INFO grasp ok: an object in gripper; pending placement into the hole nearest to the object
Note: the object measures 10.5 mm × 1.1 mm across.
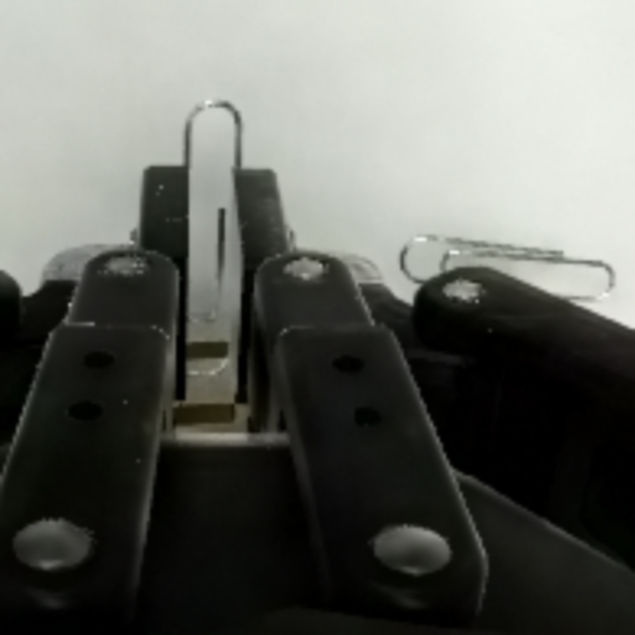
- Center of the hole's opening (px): [191, 414]
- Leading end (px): [203, 379]
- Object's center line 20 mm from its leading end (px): [206, 272]
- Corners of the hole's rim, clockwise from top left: [147, 406], [235, 402], [237, 422], [146, 427]
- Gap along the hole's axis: 7.2 mm
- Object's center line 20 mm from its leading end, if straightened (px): [197, 279]
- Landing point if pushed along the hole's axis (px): [205, 412]
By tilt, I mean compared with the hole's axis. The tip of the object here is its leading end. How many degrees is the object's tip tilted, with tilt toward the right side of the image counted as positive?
-4°
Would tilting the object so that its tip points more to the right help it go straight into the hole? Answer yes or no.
yes
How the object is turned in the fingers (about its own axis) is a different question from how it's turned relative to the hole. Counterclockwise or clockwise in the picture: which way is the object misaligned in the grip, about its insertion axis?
counterclockwise
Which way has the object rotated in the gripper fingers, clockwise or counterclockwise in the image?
Counterclockwise
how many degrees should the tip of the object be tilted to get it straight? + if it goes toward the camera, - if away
-6°
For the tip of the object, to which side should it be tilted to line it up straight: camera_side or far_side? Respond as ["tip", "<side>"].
["tip", "far_side"]
